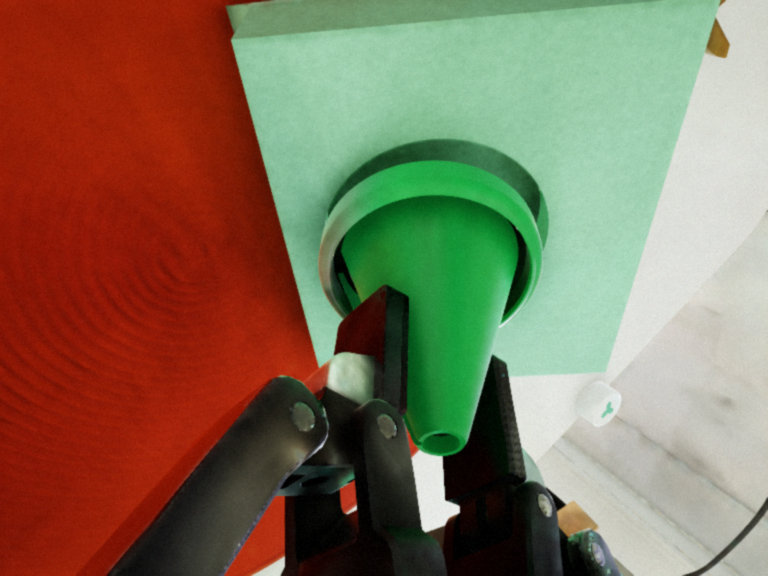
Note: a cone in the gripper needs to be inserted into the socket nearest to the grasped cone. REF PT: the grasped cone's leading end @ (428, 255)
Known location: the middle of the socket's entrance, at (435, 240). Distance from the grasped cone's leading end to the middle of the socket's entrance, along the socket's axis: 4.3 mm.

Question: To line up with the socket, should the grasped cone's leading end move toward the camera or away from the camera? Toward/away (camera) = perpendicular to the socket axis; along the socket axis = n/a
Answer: toward

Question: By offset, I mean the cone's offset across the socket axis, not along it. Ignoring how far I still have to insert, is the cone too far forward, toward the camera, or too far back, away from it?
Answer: It's too far back.

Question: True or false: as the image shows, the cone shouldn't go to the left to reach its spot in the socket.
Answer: True

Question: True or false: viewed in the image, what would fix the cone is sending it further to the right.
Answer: True

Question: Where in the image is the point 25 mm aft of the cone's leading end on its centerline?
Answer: (432, 309)

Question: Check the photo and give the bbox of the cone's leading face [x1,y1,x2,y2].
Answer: [321, 159, 537, 328]

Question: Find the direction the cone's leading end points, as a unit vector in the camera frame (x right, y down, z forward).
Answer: [0.02, -0.68, 0.73]

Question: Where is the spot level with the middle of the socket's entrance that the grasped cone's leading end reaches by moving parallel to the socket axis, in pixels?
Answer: (427, 247)
